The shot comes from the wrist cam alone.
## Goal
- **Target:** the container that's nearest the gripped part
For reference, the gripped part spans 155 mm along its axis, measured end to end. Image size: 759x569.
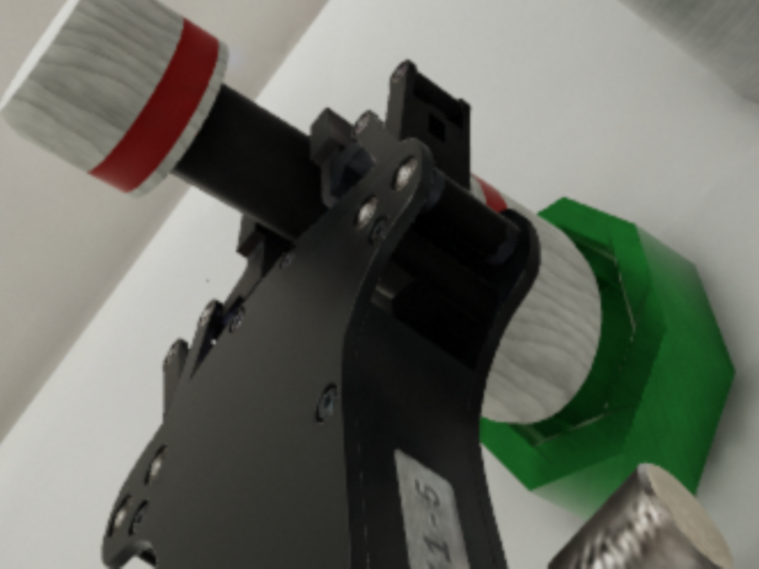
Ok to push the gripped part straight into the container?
Not yet. Shift the gripped part 1.8 mm toward the top of the picture and 11.6 mm further from the camera. Then push it straight in.
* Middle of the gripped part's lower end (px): (530, 323)
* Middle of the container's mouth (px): (547, 325)
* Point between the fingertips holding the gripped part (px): (311, 180)
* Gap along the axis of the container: 16.6 mm
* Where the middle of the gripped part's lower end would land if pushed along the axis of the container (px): (571, 348)
